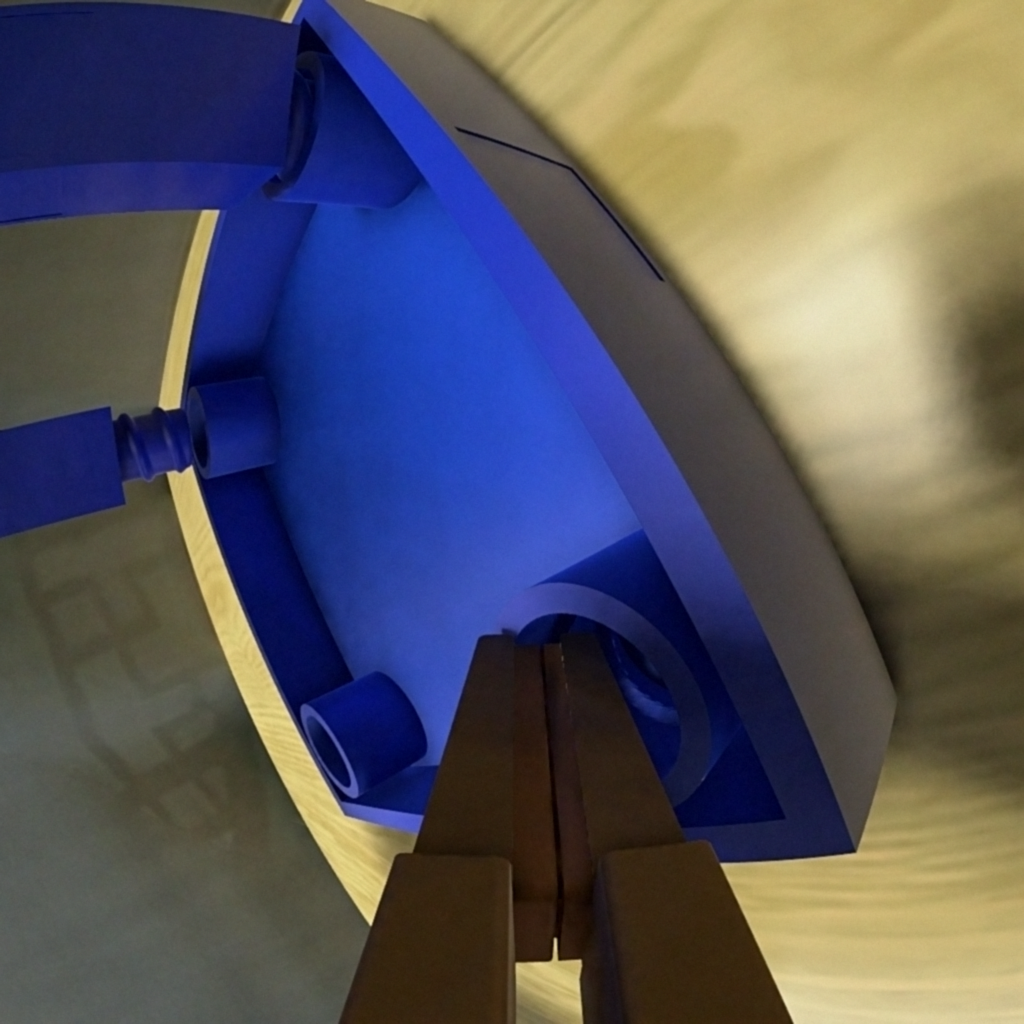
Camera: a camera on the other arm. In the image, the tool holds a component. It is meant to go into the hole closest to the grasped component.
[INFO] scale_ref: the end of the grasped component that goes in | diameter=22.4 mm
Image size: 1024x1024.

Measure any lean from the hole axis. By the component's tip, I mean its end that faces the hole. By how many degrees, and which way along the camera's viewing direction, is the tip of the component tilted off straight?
2° toward the camera

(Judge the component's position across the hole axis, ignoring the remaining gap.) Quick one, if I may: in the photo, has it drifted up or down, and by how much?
Down, 0.7 mm

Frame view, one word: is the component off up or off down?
down

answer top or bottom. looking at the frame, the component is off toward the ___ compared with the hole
bottom
